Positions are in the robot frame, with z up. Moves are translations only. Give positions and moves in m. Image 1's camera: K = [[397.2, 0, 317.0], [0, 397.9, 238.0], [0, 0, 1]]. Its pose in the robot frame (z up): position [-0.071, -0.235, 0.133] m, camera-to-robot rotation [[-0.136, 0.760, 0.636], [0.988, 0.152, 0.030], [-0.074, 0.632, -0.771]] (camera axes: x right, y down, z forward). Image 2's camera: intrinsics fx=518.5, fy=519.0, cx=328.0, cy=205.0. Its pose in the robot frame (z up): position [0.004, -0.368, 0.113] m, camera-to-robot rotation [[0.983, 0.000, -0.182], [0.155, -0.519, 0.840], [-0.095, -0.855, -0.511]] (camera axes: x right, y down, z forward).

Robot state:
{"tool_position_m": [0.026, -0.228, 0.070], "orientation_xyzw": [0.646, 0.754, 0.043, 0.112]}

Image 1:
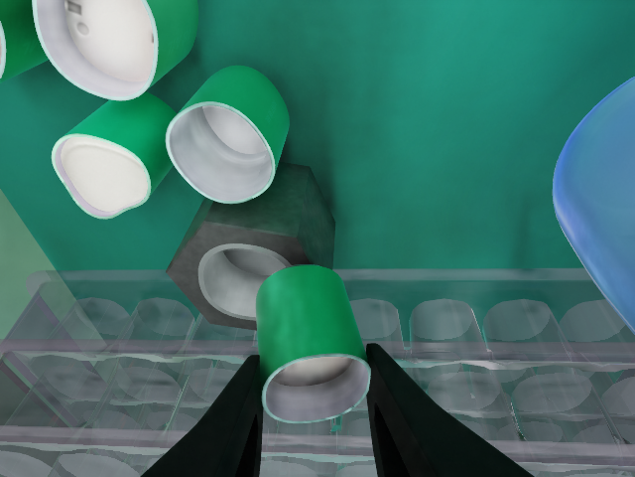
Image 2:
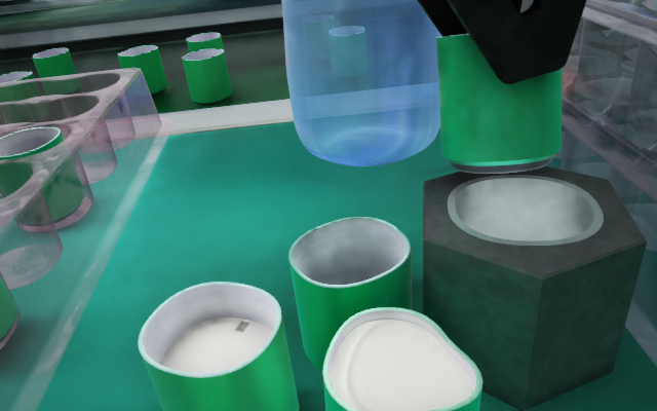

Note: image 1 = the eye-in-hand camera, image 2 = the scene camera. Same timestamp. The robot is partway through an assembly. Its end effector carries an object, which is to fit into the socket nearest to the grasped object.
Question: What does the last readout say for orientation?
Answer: [0.646, 0.754, 0.043, 0.112]

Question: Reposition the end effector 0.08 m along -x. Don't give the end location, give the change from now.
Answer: [-0.080, 0.000, 0.000]

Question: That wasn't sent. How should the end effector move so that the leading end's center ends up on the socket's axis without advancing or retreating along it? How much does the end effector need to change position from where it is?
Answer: [0.004, -0.017, 0.000]
